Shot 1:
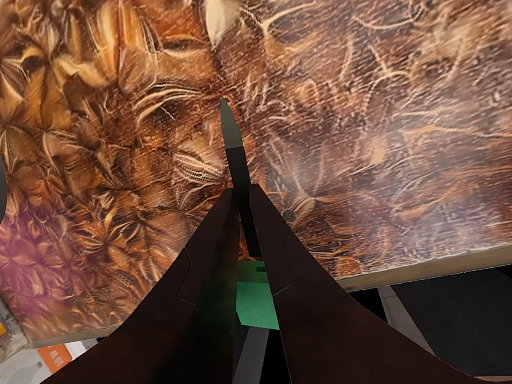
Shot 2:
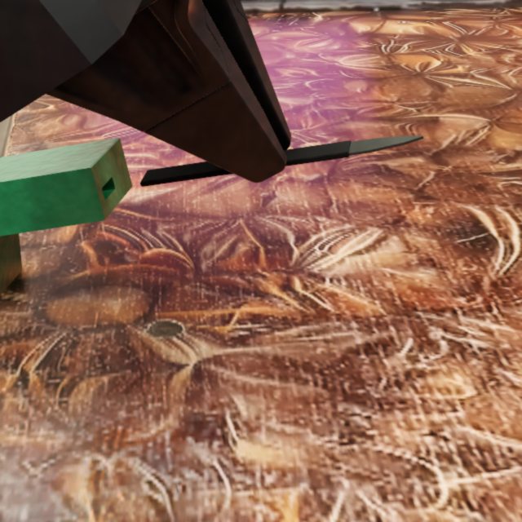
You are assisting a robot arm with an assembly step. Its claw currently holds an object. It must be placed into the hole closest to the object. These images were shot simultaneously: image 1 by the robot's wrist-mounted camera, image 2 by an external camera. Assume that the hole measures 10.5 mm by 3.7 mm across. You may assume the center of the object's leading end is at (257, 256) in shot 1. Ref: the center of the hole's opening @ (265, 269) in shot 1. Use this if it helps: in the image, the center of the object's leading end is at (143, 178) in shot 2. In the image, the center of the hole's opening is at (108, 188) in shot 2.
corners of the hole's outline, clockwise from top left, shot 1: (256, 266), (274, 267), (273, 272), (255, 271)
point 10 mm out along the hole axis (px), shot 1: (261, 255)
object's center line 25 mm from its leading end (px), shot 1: (249, 217)
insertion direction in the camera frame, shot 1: [0.19, 0.91, 0.37]
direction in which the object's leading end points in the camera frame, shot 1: [0.16, 0.91, 0.38]
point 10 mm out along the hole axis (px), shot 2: (141, 183)
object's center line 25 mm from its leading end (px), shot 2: (227, 166)
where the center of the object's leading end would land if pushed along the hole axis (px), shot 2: (110, 183)
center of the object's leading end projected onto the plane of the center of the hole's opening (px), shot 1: (260, 269)
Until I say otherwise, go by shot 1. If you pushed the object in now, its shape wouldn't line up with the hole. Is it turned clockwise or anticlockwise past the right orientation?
It's turned anticlockwise past it.
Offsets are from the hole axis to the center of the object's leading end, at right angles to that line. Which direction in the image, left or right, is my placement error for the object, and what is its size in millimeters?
Left, 3 mm
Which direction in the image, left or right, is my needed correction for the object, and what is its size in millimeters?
Right, 3 mm
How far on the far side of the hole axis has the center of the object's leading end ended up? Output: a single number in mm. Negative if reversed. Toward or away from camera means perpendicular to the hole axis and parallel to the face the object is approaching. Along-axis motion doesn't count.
0
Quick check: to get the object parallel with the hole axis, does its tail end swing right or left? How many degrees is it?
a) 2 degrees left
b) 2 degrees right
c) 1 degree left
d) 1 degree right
a
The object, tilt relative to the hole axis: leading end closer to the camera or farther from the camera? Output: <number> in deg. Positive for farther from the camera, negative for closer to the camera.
0
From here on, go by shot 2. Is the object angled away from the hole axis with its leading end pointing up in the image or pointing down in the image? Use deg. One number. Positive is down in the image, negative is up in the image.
-1
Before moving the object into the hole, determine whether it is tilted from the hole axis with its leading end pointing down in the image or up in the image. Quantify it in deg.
1 degree up
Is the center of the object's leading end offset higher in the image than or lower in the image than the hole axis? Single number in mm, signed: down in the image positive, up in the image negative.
-1
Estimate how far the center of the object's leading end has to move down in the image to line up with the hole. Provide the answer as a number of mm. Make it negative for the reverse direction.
1
